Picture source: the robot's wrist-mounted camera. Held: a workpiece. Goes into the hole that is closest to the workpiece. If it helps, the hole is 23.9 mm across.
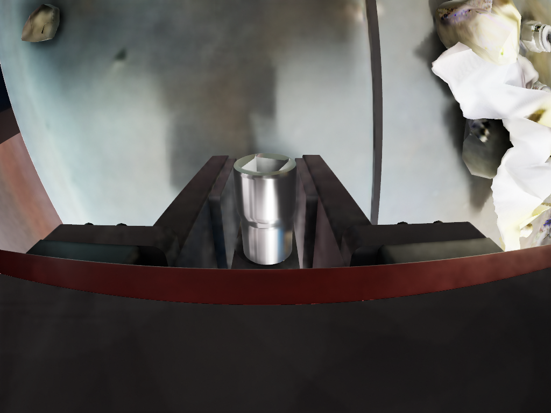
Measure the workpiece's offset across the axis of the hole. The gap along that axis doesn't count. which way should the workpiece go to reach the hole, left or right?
left

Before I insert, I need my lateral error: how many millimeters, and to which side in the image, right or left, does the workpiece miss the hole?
2.5 mm, right

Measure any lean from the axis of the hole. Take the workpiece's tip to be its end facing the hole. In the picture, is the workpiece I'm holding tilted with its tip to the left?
No

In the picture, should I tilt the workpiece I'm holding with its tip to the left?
Yes

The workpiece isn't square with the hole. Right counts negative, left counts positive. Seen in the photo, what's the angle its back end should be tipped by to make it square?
-8°

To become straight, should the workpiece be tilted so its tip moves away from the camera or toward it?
It should be tilted so its tip moves away from the camera.

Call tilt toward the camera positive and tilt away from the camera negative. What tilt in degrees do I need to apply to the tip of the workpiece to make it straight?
-3°

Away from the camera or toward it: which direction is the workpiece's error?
Toward the camera.

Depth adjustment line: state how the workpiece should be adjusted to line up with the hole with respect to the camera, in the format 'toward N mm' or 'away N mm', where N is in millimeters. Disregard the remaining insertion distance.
away 5.3 mm
